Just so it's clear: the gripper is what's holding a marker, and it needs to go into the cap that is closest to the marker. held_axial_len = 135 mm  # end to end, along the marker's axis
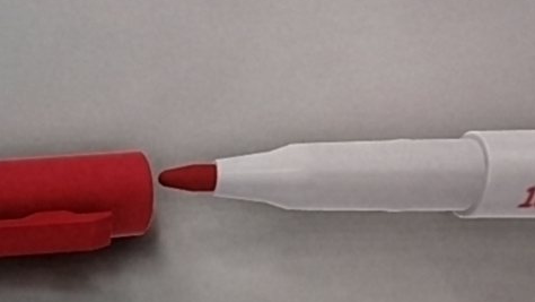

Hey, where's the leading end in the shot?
(158, 178)
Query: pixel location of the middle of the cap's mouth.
(141, 192)
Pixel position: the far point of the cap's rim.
(131, 193)
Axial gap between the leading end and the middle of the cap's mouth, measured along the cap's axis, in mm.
1 mm
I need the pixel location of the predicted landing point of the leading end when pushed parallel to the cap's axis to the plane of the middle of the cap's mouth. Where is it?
(151, 179)
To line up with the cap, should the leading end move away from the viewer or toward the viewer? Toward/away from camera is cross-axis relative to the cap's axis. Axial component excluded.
Away
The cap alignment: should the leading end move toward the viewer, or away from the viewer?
Away
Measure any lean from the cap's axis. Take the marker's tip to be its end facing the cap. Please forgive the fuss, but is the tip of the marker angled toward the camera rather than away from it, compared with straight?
No
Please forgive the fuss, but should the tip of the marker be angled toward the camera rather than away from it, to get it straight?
Yes
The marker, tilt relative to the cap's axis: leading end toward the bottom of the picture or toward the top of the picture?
Up
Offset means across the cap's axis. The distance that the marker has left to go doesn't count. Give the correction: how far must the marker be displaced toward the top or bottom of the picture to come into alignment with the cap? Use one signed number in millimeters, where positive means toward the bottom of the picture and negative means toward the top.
+2 mm
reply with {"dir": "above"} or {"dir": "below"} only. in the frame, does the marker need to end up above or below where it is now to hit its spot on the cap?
{"dir": "below"}
